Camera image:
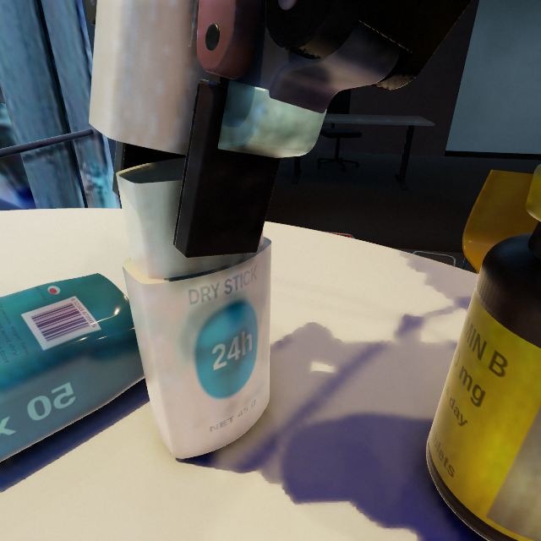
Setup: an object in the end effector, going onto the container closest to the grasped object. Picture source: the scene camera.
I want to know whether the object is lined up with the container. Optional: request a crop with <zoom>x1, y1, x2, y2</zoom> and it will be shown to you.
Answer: <zoom>70, 20, 320, 270</zoom>
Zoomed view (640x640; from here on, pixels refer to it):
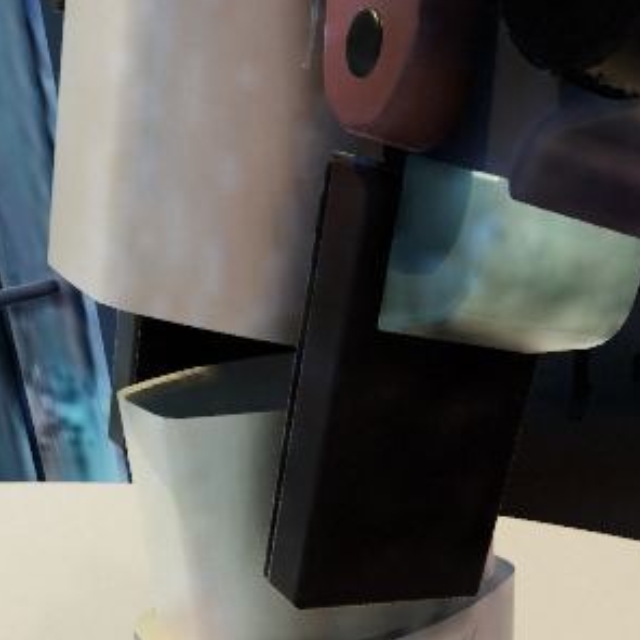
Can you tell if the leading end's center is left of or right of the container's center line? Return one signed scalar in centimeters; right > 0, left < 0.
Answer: -0.15
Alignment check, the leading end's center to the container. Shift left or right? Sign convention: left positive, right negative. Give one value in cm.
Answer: -0.15
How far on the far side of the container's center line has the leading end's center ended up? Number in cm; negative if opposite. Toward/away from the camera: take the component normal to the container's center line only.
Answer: -0.13
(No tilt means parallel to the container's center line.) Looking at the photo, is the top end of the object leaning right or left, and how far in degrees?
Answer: Right, 16°
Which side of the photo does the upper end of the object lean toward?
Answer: The right.
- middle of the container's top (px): (318, 374)
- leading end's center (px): (298, 316)
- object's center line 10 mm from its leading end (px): (316, 214)
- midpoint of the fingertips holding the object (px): (278, 523)
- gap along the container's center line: 0.63 cm
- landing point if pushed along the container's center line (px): (304, 377)
